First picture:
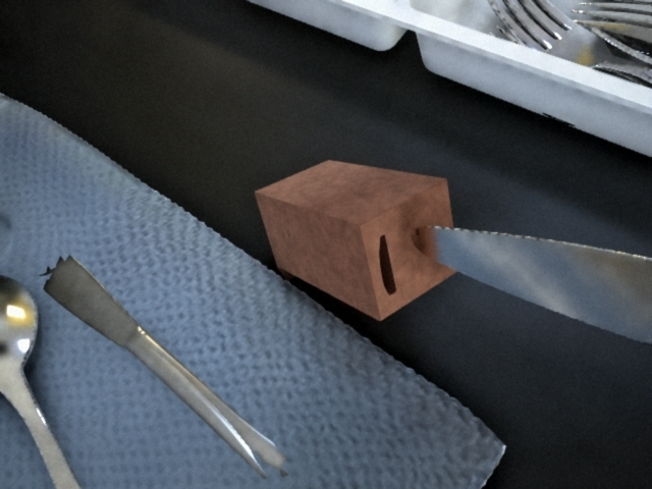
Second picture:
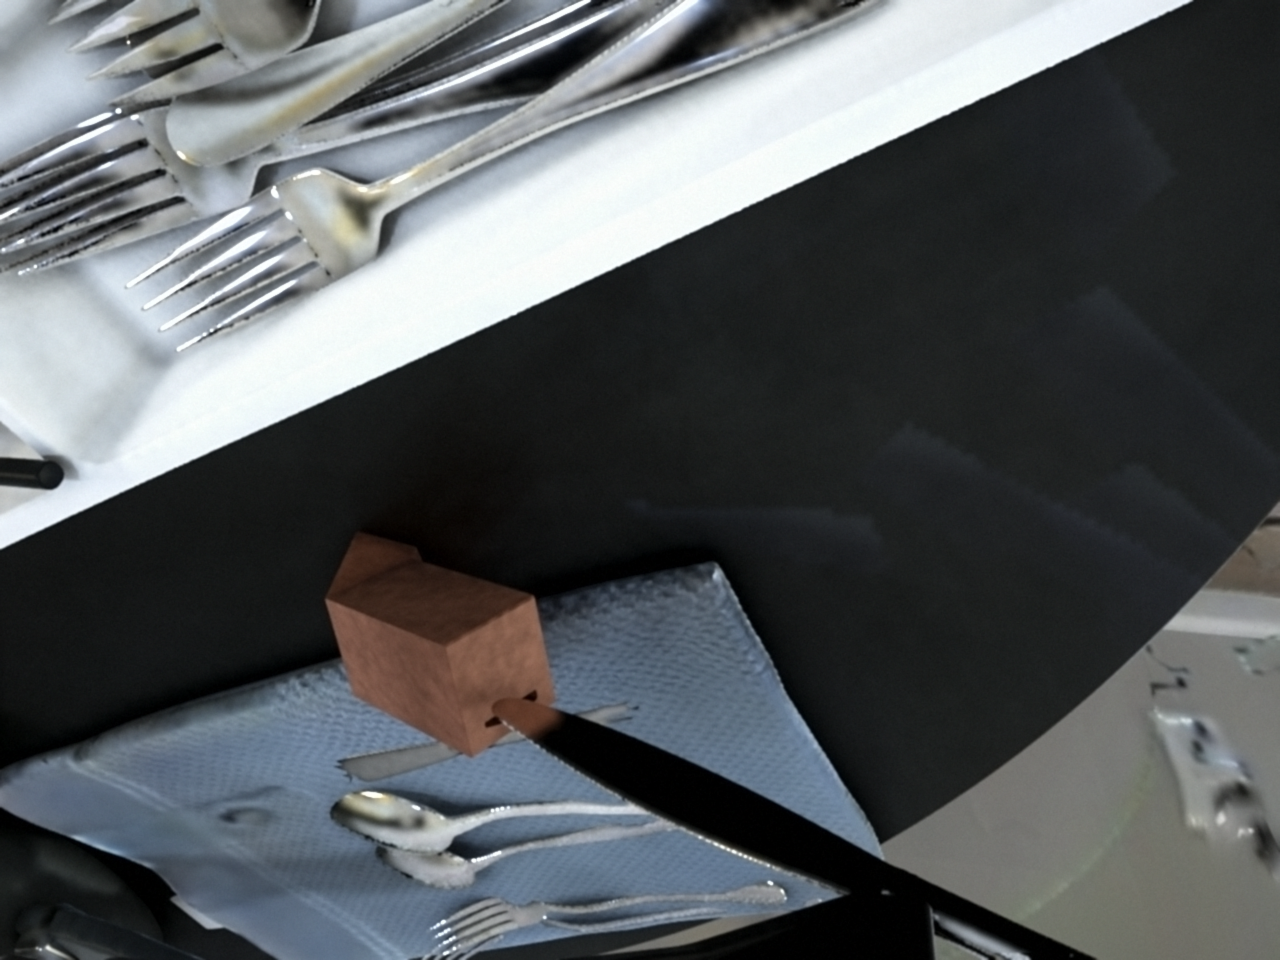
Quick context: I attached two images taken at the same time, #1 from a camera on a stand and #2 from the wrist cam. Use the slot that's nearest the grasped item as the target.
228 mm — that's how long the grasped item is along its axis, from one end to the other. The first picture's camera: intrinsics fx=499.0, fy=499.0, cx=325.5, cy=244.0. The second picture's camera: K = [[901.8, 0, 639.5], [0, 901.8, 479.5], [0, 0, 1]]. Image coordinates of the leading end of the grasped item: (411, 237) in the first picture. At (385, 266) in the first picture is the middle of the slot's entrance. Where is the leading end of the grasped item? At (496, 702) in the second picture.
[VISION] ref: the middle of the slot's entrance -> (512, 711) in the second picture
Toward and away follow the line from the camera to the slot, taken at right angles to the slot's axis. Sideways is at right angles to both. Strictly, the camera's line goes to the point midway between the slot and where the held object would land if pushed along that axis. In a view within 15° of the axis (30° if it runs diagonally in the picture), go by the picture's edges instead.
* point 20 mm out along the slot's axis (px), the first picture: (439, 287)
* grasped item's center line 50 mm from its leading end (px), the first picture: (590, 291)
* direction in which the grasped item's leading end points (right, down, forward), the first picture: [-0.55, -0.22, 0.81]
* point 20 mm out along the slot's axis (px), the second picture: (561, 733)
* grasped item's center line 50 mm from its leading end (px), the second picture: (632, 768)
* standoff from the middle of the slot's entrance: 4 mm
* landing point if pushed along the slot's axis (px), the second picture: (487, 698)
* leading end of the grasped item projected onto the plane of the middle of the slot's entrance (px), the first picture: (402, 234)

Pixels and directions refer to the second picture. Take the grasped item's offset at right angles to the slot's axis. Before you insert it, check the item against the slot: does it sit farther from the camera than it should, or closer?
Closer

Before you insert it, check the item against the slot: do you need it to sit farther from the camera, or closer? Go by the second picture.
Farther

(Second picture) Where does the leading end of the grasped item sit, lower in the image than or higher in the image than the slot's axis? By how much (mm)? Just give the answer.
higher, 1 mm

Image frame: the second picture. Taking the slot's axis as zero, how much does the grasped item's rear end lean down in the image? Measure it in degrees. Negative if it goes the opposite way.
+1

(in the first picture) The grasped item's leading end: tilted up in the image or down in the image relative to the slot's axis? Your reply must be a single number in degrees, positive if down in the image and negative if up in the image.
0

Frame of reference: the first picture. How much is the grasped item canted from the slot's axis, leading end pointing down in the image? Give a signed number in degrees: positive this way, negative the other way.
0

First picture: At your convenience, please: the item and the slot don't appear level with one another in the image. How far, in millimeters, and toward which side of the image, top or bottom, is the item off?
Toward the top, 10 mm
